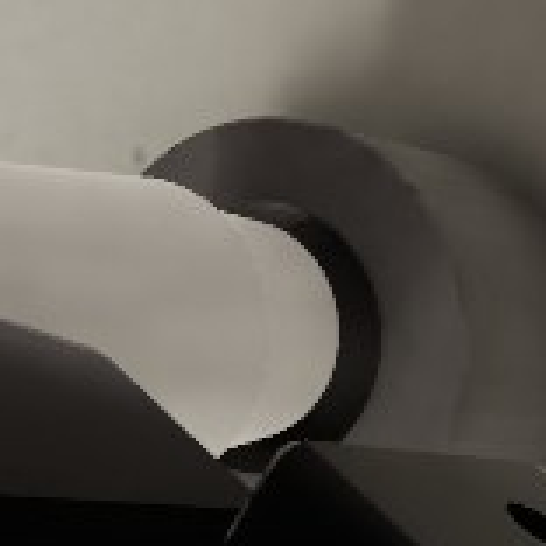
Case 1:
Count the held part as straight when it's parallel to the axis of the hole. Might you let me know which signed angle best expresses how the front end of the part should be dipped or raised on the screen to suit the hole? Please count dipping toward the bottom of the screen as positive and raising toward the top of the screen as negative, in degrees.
+3°

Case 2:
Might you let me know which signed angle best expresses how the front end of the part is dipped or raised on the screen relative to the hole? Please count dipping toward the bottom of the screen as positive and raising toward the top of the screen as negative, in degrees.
-3°

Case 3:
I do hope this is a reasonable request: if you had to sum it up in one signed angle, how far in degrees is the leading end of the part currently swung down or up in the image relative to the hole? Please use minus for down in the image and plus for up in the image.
+3°

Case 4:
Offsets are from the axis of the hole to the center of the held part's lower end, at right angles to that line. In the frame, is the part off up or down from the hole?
up

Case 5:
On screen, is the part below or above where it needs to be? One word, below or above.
above

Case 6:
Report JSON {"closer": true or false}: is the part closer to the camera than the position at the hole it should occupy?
{"closer": true}
